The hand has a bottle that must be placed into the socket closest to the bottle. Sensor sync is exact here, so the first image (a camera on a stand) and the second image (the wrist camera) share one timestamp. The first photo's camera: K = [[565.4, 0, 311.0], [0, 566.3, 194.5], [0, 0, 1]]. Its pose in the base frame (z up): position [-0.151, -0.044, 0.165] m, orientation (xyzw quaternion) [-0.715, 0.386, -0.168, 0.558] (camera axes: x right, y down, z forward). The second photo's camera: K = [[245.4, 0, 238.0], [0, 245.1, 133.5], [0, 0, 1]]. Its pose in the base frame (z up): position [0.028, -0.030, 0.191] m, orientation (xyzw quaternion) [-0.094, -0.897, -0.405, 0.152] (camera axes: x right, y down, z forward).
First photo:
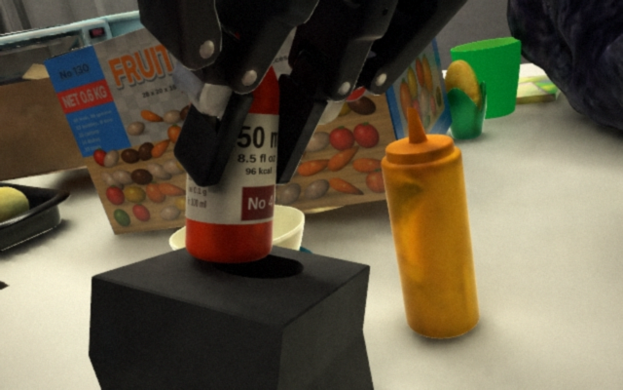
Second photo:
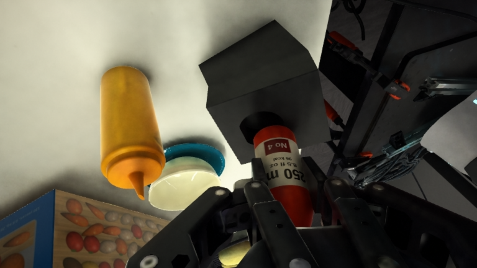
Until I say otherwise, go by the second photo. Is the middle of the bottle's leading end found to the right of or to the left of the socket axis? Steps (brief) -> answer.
Leading end at (273, 137), socket at (261, 129)
Gap along the axis ≈ 3.1 mm
Pushed straight in, it lands at (272, 135)
Its miss has a component of 9.8 px to the right
Scale that way ≈ 1.27 px/mm
Offset = 9.8 / 1.27 = 7.7 mm
So: right
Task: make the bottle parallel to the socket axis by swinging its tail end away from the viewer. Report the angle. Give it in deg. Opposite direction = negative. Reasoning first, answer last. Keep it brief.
If it were straight, the bottle would be seen about 45° from end-on
It's seen about 48° from end-on
Its tail end leans 48 - 45 = 3° away from the viewer, so its leading end points toward the viewer
So: -3
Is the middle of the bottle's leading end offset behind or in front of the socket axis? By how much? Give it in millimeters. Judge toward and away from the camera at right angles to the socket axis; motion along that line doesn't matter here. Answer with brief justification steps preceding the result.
The second photo: leading end at (273, 137), socket at (261, 129)
The first photo: leading end at (228, 254), socket at (257, 263)
Let g be the gap along the axis, d the offset away from the second photo's camera, and s the offset to the right in the second photo
s ≈ 7.7 mm
In the second photo it looks 8.0 mm out along the axis: 0.68 g + 0.73 d - 0.02 s = 8.0
In the first photo it looks 2.7 mm out along the axis: 0.96 g + 0.17 d - 0.22 s = 2.7
Solving: g = 3.1 mm, d = 8.3 mm
So: behind, 8.3 mm
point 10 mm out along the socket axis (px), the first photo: (260, 238)
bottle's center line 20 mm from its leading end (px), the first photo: (230, 202)
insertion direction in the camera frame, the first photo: [-0.10, 0.98, 0.15]
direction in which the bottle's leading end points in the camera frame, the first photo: [-0.05, 0.99, 0.13]
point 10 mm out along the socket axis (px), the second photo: (263, 138)
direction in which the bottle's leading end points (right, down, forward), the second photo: [-0.05, -0.72, 0.69]
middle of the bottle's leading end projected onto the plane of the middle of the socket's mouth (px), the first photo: (228, 262)
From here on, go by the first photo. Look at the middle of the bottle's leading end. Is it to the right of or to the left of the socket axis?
left
